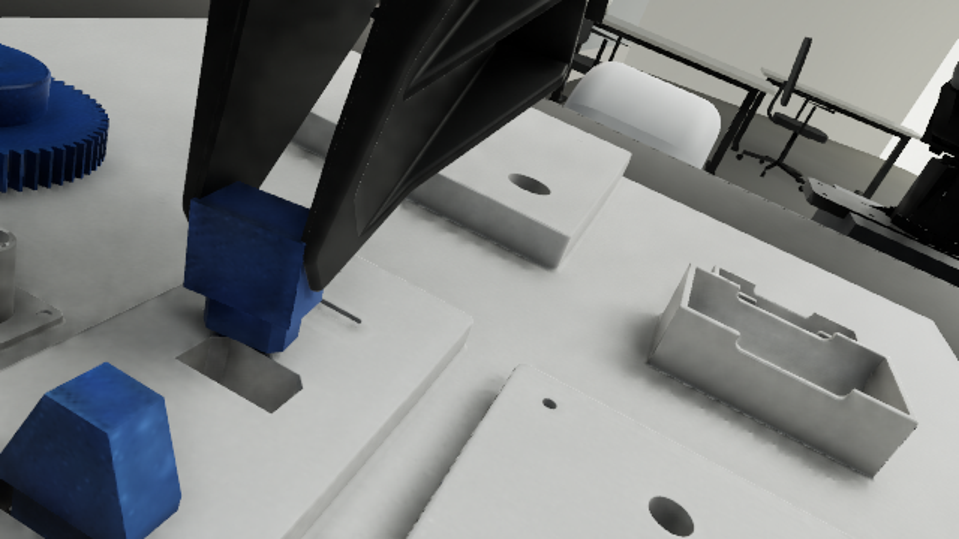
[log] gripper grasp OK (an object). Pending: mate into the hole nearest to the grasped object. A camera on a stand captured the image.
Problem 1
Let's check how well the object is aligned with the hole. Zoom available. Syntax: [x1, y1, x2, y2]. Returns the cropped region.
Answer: [20, 169, 390, 539]
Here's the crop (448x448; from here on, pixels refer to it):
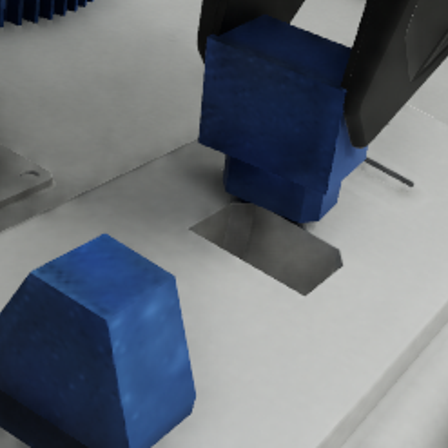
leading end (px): (276, 195)
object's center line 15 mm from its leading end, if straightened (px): (296, 114)
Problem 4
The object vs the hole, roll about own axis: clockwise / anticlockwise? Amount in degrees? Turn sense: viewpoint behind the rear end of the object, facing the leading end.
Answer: 5° anticlockwise
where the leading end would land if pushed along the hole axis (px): (274, 203)
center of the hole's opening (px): (272, 242)
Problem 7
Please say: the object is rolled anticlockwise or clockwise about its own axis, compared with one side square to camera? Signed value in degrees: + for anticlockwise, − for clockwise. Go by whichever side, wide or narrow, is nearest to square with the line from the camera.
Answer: -27
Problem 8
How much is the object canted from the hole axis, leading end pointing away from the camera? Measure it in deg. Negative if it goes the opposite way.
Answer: +1
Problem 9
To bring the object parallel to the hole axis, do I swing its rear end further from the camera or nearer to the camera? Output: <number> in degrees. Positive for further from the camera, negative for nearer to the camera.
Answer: +1
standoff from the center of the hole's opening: 0.0016 m
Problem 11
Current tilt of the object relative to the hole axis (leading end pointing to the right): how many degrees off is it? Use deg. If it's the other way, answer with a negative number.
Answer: +4
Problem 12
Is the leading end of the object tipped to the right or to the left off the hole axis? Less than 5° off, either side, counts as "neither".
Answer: neither
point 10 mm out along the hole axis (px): (285, 188)
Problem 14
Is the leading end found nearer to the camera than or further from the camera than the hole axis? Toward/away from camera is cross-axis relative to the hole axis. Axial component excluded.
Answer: further
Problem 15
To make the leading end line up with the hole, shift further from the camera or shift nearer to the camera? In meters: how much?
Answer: 0.0093 m nearer
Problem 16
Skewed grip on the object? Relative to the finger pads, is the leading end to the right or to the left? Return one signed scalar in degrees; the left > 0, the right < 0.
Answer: +1
